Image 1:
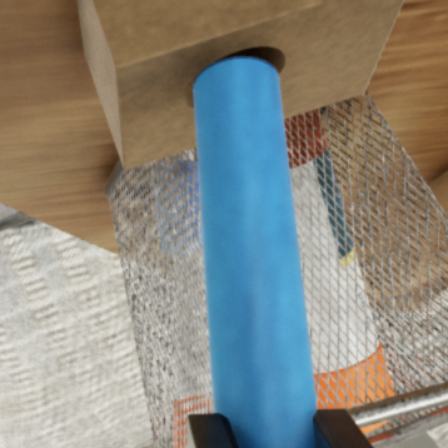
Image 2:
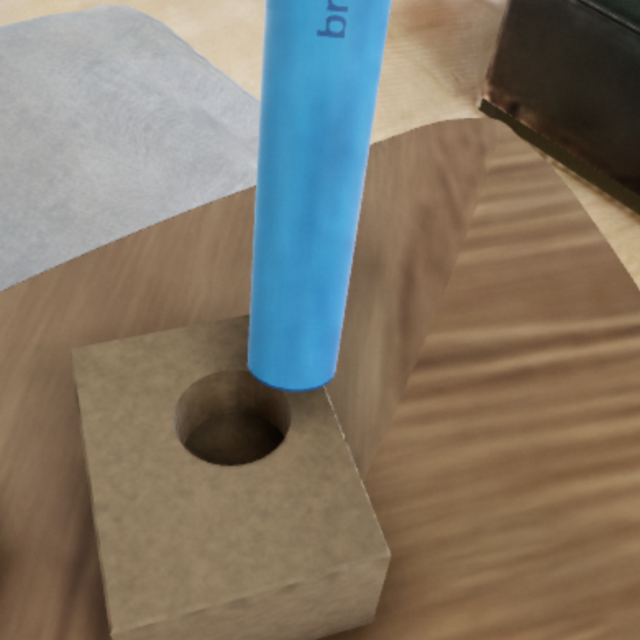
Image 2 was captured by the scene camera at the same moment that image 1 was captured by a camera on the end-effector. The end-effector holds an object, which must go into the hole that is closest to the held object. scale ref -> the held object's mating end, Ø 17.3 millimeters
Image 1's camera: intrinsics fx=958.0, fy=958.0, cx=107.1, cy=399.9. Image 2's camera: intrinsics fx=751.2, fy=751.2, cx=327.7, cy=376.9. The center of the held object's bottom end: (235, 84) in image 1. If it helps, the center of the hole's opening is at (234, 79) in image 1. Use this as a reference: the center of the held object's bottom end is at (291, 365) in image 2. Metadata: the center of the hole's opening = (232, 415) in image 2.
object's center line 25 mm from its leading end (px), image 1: (245, 194)
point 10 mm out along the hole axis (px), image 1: (249, 120)
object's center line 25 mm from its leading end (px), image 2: (303, 248)
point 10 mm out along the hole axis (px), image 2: (230, 384)
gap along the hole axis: 7 mm
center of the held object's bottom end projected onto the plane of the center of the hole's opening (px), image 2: (291, 388)
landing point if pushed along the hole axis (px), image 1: (223, 52)
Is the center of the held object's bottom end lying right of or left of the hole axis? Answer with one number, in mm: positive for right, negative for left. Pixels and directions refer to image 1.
0
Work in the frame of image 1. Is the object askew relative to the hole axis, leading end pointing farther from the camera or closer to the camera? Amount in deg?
12° farther
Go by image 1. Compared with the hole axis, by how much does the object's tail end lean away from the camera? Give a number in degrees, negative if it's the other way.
-12
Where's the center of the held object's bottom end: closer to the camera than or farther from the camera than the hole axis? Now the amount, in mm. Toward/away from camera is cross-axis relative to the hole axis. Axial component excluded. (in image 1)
13 mm closer
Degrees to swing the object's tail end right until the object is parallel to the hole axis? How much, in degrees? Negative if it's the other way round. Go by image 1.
+13
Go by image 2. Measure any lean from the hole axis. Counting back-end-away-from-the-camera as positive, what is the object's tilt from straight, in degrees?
17 degrees
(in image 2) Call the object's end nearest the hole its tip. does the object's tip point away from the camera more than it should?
no
